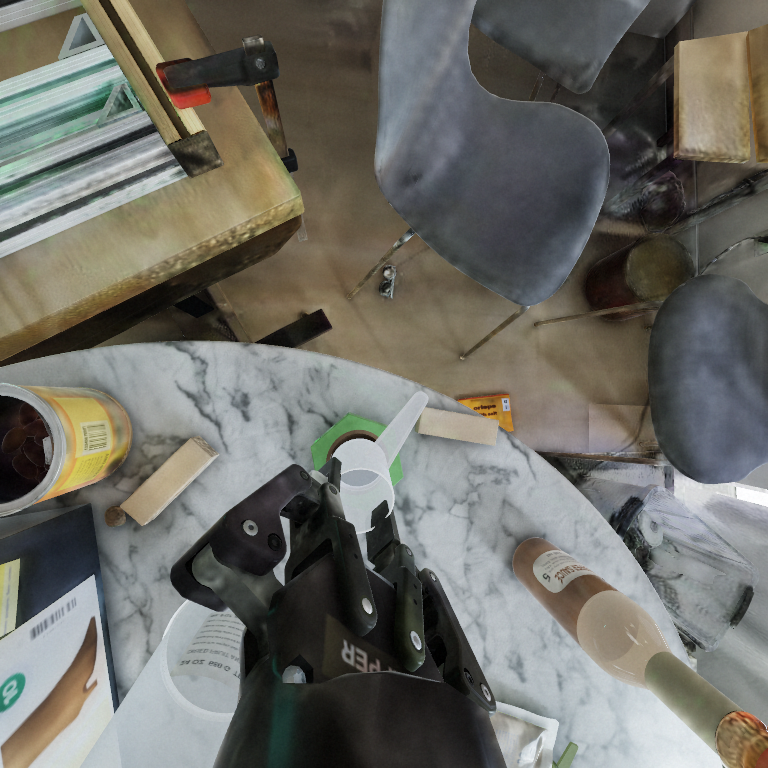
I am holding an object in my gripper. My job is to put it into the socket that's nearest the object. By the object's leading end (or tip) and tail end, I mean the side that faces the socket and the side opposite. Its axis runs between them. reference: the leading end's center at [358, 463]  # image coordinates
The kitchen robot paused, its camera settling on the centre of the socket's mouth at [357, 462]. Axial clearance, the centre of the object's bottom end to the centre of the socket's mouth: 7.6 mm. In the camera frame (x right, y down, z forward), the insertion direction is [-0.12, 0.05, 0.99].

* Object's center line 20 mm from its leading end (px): [358, 477]
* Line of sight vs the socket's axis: 12.4 degrees
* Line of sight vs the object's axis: 28.7 degrees
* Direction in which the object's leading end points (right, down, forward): [-0.09, -0.23, 0.97]
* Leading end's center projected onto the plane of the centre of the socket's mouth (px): [358, 461]
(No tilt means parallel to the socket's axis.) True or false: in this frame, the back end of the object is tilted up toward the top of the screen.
False
